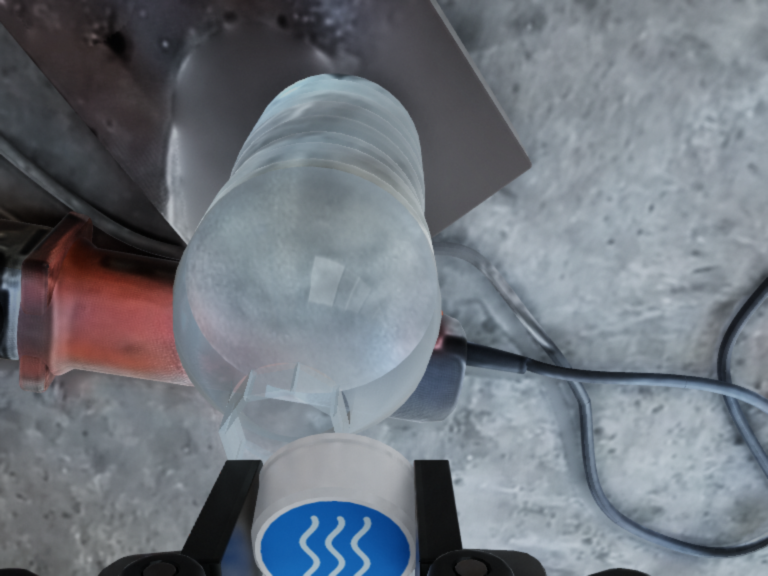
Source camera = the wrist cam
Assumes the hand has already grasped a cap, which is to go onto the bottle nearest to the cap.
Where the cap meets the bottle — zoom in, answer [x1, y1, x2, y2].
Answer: [130, 146, 560, 576]
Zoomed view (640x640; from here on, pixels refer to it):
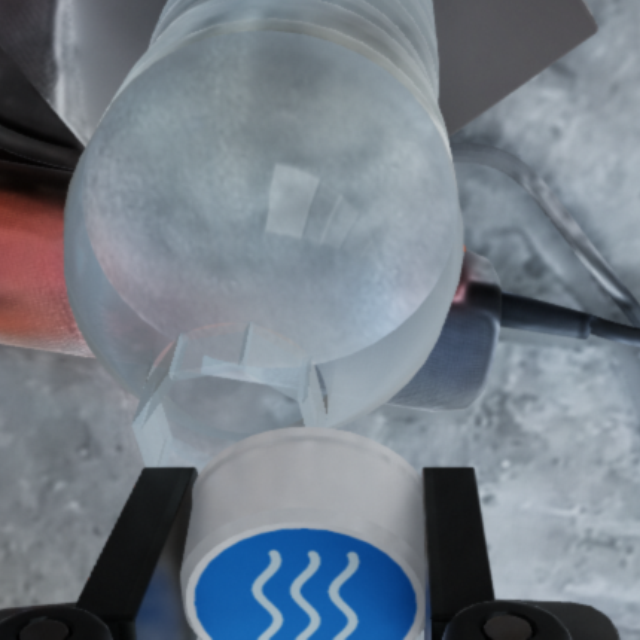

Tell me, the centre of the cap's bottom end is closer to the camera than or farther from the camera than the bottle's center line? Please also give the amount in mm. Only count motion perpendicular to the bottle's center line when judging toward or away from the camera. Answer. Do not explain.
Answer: Farther, 1.8 mm

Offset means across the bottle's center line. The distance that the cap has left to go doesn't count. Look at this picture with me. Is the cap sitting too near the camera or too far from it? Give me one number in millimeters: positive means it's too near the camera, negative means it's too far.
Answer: -1.8 mm

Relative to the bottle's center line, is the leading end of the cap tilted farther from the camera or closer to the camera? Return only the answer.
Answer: Closer

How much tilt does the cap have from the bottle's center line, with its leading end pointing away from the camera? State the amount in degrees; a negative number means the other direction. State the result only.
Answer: -8
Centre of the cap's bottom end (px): (311, 517)
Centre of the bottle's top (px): (228, 441)
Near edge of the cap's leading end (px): (326, 427)
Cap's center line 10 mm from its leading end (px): (306, 579)
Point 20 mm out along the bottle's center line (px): (209, 539)
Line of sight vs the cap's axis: 47°
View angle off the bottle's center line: 36°
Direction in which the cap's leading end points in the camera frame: [0.01, -0.54, 0.84]
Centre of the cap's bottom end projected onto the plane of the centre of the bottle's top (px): (315, 464)
